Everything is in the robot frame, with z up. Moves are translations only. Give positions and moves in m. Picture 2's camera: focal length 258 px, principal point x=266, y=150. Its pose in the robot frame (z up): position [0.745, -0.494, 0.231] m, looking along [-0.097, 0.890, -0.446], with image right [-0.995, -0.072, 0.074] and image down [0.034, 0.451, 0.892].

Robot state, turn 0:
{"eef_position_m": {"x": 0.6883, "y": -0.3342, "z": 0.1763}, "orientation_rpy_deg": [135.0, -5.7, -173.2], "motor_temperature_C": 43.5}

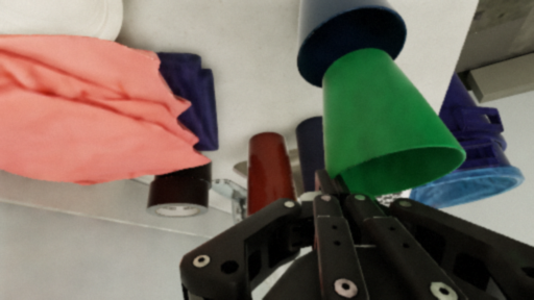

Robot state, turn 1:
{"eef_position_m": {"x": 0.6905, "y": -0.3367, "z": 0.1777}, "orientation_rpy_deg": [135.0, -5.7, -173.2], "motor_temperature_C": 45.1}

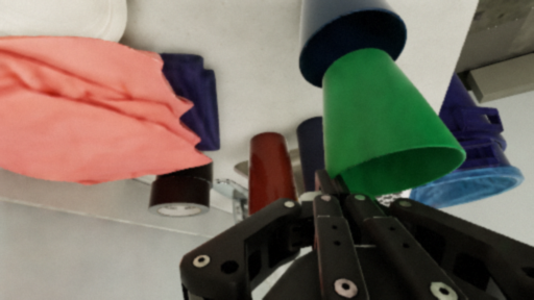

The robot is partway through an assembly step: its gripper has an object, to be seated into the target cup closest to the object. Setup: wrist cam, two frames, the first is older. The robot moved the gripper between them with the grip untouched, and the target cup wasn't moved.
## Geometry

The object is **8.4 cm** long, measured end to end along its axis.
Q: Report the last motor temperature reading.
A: 45.1 C
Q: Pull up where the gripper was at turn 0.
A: {"x": 0.6883, "y": -0.3342, "z": 0.1763}
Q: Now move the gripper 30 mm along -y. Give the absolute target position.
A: {"x": 0.6905, "y": -0.3667, "z": 0.1777}
